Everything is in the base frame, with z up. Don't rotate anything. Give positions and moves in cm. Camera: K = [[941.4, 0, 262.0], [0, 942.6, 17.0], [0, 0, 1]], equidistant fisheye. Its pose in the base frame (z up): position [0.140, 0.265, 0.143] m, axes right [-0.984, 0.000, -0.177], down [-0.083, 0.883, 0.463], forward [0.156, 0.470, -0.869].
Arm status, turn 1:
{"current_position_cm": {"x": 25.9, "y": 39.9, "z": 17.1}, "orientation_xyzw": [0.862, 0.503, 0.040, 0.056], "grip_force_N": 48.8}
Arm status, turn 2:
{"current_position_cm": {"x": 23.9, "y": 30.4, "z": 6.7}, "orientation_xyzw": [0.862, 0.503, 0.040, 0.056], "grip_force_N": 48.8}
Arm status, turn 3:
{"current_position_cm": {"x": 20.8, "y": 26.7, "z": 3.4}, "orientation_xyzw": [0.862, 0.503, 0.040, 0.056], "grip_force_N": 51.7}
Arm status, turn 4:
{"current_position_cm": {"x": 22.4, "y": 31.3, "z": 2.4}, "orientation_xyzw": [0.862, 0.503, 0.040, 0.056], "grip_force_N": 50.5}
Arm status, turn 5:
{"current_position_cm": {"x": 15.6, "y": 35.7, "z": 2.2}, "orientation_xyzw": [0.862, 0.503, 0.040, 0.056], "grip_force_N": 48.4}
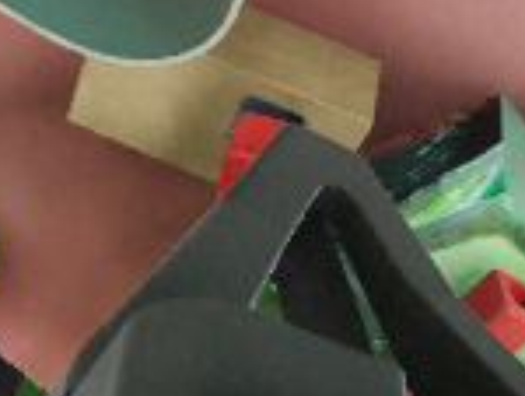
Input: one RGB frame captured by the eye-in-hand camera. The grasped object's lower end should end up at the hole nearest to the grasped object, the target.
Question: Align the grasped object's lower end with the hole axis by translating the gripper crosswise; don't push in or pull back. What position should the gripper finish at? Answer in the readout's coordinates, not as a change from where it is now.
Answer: {"x": 15.7, "y": 36.1, "z": 2.2}
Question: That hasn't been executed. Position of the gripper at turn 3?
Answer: {"x": 20.8, "y": 26.7, "z": 3.4}
